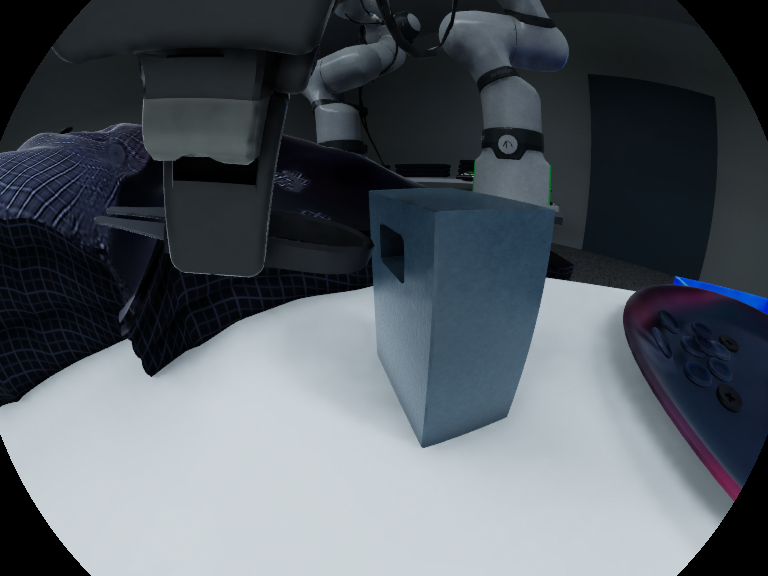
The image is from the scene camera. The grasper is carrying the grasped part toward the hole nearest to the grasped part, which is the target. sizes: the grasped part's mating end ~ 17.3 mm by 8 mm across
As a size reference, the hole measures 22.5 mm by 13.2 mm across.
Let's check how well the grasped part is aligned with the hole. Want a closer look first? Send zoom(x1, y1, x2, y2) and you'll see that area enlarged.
zoom(220, 170, 430, 380)
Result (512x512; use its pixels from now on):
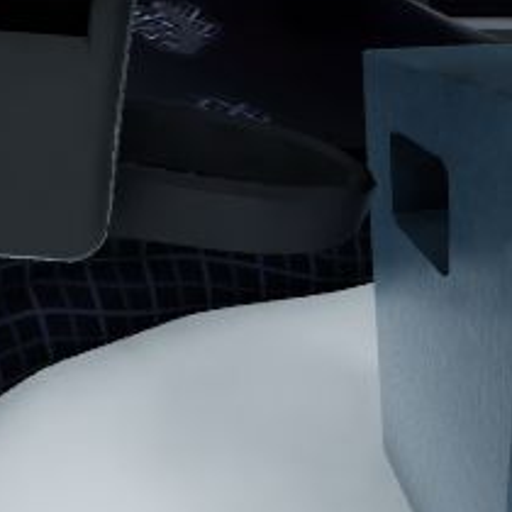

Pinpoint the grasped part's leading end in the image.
(364, 201)

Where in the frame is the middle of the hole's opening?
(416, 196)

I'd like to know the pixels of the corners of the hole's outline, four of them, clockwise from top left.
(388, 125), (449, 164), (450, 284), (392, 221)

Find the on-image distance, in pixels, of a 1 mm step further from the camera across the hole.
2.4

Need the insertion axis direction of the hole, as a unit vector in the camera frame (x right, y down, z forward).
[0.96, -0.15, 0.24]

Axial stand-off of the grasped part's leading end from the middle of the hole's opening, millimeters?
6.3 mm

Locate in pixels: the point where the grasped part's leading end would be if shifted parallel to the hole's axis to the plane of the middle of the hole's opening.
(417, 195)

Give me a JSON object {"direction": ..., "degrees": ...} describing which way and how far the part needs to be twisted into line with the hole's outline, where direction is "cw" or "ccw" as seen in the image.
{"direction": "ccw", "degrees": 20}

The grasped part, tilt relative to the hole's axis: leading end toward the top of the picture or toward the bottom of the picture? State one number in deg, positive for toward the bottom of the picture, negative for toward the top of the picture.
16

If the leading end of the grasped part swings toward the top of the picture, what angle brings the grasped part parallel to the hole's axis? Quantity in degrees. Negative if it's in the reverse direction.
16

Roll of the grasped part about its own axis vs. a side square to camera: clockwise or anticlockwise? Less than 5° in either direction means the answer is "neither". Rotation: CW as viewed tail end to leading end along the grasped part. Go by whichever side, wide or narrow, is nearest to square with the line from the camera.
Clockwise

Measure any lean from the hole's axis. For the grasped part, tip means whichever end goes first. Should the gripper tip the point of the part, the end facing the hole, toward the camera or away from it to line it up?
Toward the camera

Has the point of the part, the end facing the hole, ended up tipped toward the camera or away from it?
Away from it

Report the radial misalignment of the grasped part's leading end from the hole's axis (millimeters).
0.3
